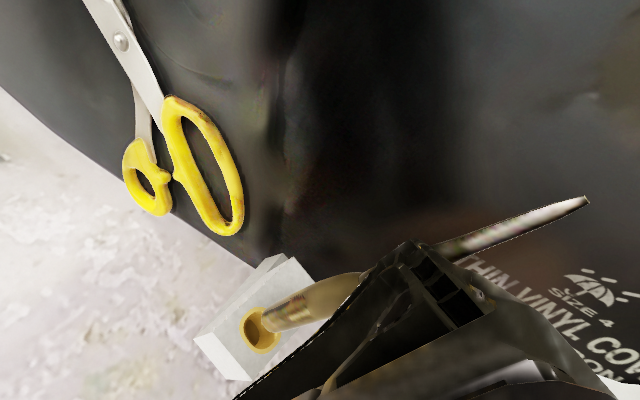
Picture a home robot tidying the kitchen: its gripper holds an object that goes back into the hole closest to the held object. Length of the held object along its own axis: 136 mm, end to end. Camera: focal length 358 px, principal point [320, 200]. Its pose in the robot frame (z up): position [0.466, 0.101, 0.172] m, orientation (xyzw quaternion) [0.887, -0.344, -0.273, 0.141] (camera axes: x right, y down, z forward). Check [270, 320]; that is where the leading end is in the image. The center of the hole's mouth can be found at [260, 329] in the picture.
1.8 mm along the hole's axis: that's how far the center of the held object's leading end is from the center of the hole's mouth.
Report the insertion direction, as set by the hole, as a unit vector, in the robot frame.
[-0.95, 0.00, -0.30]

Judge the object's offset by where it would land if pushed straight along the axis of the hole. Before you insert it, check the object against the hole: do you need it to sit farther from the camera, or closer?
Closer

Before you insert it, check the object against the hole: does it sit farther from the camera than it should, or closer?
Farther

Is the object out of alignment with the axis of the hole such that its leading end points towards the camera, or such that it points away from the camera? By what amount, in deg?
towards, 4.2 degrees

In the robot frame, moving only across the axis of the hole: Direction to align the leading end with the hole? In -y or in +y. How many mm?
0 mm

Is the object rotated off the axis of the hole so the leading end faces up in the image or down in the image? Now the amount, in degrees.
down, 1.6 degrees

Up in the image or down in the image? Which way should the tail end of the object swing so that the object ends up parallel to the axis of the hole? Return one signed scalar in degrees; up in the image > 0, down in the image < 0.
-1.6
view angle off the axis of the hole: 19.8 degrees
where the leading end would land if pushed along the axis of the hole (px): [269, 320]
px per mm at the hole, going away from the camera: 2.1
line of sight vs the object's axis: 25.8 degrees
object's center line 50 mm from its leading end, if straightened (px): [321, 304]
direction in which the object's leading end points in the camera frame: [-0.52, 0.41, 0.75]
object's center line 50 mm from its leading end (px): [329, 298]
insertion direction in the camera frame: [-0.47, 0.38, 0.80]

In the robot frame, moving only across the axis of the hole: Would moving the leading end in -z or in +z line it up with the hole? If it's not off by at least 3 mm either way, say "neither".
+z
